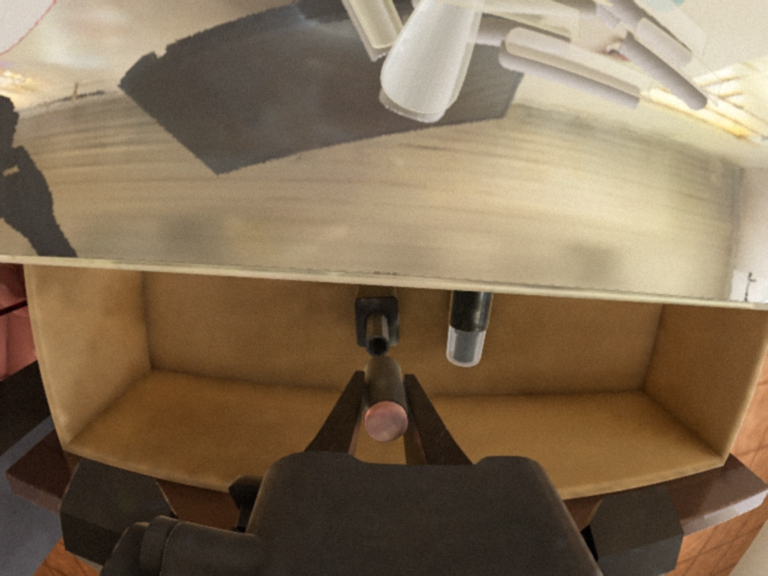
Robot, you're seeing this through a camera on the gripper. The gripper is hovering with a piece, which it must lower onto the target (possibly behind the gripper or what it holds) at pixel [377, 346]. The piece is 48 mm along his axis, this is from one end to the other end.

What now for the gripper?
Shift the piece 2.0 mm to the left and 3.5 mm toward the viewer. Then guide it straight on.
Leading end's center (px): (382, 372)
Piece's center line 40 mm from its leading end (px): (385, 415)
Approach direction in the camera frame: [-0.02, -0.22, 0.97]
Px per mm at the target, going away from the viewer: 1.8
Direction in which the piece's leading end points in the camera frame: [-0.03, -0.20, 0.98]
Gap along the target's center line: 24.5 mm
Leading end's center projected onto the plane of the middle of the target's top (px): (381, 352)
